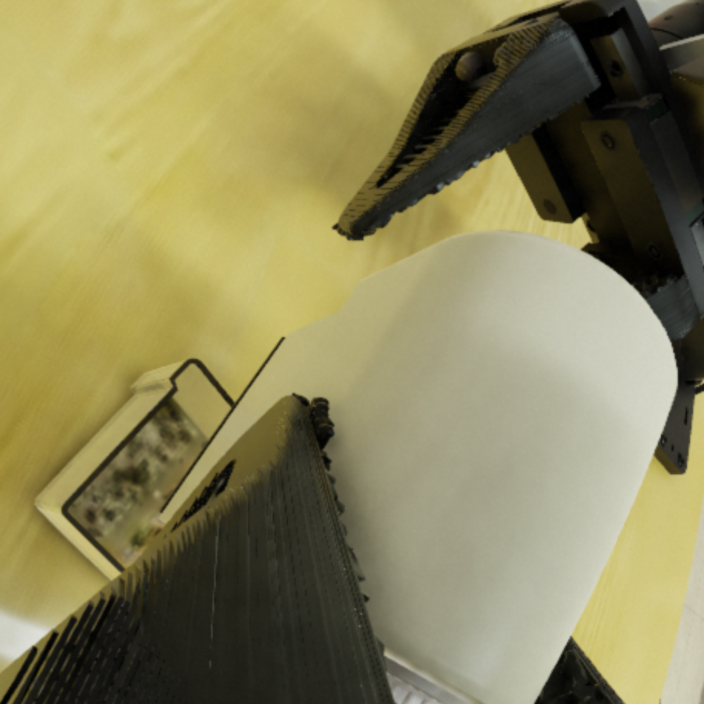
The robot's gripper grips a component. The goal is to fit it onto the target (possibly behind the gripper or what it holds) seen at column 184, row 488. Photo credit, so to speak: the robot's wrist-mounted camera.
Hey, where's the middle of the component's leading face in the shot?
(307, 487)
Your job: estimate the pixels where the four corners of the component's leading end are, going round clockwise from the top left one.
(284, 333), (433, 459), (329, 633), (155, 516)
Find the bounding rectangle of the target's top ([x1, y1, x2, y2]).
[50, 351, 295, 624]
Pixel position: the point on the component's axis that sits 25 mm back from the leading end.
(362, 492)
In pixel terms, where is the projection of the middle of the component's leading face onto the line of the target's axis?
(273, 497)
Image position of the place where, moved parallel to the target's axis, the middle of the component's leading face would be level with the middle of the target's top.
(213, 480)
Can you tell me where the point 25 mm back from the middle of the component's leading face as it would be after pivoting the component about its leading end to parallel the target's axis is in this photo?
(386, 491)
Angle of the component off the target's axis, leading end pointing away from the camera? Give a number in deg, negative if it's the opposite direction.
13
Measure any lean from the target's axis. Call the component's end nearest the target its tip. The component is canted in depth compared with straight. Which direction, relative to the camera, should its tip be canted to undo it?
Toward the camera
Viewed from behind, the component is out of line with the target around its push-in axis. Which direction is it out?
Counterclockwise
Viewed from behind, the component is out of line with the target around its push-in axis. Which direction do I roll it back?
Clockwise
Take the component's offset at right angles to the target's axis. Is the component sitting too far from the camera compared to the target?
Yes
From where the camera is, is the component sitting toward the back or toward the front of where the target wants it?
back
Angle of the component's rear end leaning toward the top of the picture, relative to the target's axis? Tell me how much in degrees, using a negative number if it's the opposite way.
-1
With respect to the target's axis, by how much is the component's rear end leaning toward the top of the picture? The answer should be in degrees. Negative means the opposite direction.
-1
